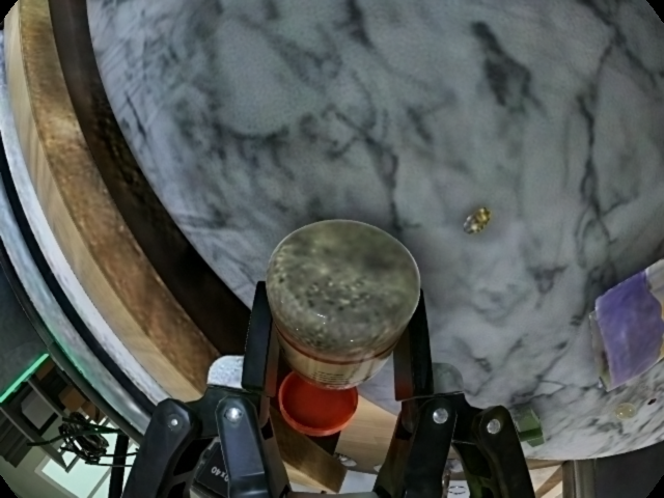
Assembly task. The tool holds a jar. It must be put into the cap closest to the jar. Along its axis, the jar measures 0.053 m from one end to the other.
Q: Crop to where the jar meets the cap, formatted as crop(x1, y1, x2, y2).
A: crop(160, 140, 510, 490)
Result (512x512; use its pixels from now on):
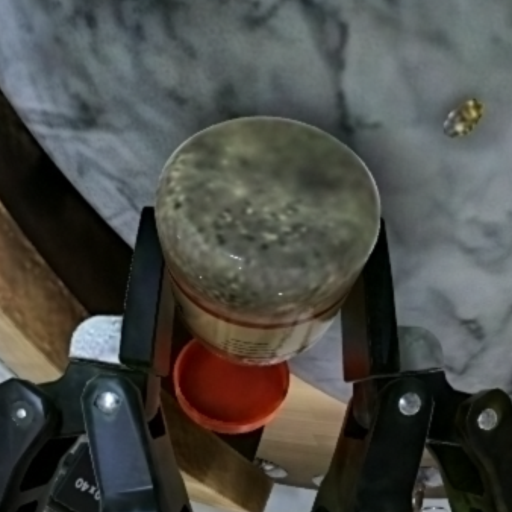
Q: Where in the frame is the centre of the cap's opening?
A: x=231, y=373
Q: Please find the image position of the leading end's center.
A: x=254, y=302
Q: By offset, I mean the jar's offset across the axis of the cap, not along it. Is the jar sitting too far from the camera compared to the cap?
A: Yes
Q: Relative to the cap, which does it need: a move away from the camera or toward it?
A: toward
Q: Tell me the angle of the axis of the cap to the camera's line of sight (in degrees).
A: 27°
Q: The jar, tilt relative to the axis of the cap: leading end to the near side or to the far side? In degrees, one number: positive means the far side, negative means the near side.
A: 12
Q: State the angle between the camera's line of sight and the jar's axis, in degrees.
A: 26°
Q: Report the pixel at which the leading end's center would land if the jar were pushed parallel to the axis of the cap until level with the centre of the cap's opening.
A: x=246, y=371
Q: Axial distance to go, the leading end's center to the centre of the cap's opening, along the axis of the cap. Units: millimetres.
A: 43.5 mm
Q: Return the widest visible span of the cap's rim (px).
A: 109 px
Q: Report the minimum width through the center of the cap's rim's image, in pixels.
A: 92 px
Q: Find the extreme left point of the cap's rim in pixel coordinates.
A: x=177, y=367
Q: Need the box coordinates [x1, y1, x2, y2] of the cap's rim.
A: [177, 330, 286, 422]
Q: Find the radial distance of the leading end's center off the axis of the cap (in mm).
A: 5.4 mm
